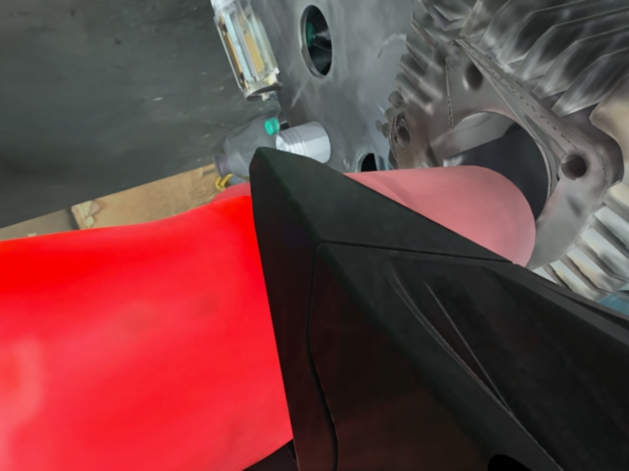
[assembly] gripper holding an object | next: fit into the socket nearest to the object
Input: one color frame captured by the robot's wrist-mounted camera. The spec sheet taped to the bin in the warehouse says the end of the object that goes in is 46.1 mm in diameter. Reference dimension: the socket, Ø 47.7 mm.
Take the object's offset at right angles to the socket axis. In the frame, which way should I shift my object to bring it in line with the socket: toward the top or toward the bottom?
top
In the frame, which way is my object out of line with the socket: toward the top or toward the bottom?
bottom
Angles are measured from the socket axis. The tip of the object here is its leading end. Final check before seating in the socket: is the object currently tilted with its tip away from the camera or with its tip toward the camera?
It is tilted with its tip 27° away from the camera.
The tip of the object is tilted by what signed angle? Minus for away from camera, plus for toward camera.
-27°
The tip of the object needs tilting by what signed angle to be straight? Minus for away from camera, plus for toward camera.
+27°
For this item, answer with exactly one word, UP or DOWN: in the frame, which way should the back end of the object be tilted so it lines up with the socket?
DOWN
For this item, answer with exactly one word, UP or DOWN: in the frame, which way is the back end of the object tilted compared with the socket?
UP
